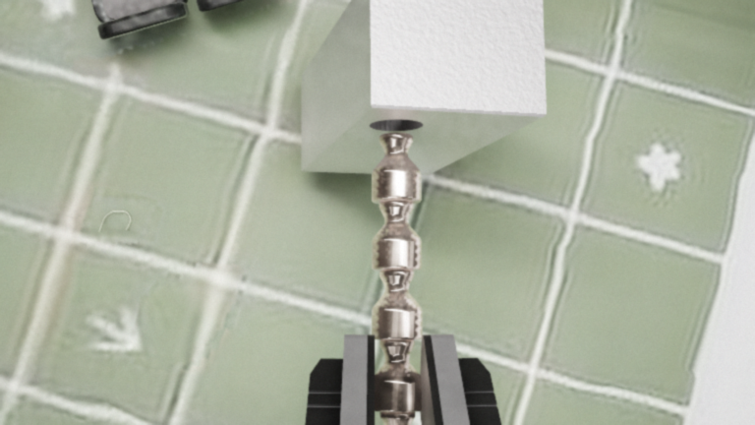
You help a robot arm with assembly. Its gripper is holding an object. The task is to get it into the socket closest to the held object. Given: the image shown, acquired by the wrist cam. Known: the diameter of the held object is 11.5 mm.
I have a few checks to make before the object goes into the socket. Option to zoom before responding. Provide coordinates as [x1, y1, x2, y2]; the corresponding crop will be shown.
[300, 90, 510, 300]
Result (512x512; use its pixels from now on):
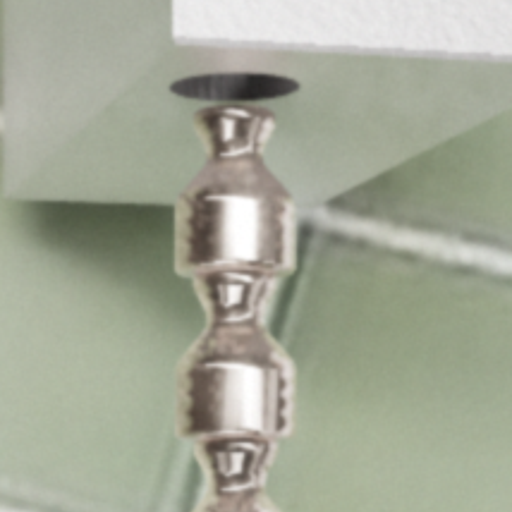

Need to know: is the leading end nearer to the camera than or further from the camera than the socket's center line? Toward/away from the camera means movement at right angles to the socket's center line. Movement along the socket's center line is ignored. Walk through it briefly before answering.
Leading end at (234, 112), socket at (234, 87)
Gap along the axis ≈ 1.4 mm
Pushed straight in, it lands at (234, 97)
Its miss has a component of 10.2 px further from the camera
Scale that way ≈ 2.24 px/mm
Offset = 10.2 / 2.24 = 4.6 mm
So: Further

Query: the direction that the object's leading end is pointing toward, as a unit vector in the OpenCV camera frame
[0.00, -0.99, 0.13]

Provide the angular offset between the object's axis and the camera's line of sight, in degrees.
78°

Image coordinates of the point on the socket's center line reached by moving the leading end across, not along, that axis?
(234, 102)
